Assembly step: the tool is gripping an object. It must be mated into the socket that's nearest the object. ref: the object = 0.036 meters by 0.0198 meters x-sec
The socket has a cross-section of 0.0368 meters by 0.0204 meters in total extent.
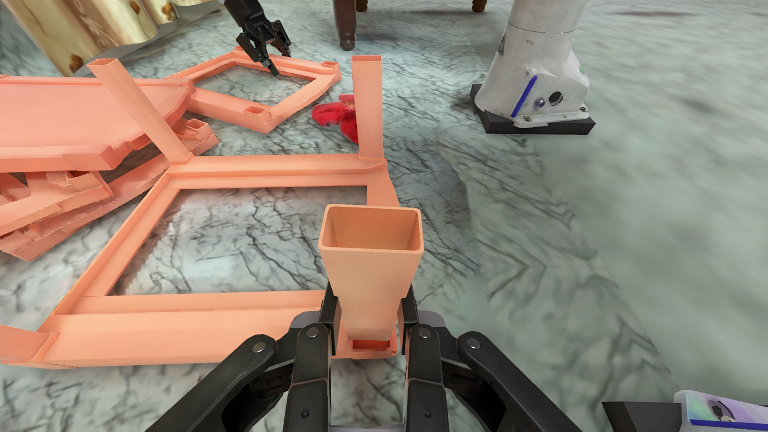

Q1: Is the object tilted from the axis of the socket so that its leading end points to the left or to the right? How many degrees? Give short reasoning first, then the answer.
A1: Leading end at (369, 327)
50 mm back along its center line: (370, 311)
If it were straight, that would be at (366, 309)
The difference has a component of 3.9 px to the right
At about 1.4 px/mm, that's 3.9 / 1.4 = 2.8 mm
Its back end leans asin(2.8 / 50) = 3° that way, so its leading end points to the left
Final answer: 3 degrees left
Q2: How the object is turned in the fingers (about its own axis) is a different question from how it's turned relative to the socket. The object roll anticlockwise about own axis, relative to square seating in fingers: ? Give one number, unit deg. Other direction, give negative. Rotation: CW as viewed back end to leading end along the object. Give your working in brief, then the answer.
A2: Across its leading end, its midline runs from (349, 327) to (389, 328)
Square in the fingers, that would run from (348, 327) to (389, 327)
So it's rolled about 2° clockwise
Final answer: -2
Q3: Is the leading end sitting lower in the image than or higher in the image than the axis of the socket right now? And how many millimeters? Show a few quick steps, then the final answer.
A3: Leading end at (369, 327), socket at (370, 336)
Gap along the axis ≈ 10.4 mm
Pushed straight in, it lands at (370, 330)
Its miss has a component of 5.9 px toward the top of the picture
Scale that way ≈ 1.2 px/mm
Offset = 5.9 / 1.2 = 4.9 mm
Final answer: 4.9 mm higher
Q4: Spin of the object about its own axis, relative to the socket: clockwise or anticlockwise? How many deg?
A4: 3 degrees clockwise
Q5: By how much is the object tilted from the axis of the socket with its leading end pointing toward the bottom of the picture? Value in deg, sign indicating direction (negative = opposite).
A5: -2
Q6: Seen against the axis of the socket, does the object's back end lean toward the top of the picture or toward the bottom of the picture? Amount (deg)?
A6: 2 degrees down
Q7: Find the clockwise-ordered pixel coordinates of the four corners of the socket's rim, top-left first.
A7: (350, 325), (390, 323), (391, 348), (349, 349)
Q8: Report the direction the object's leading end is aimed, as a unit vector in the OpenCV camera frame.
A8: [-0.05, 0.60, 0.80]
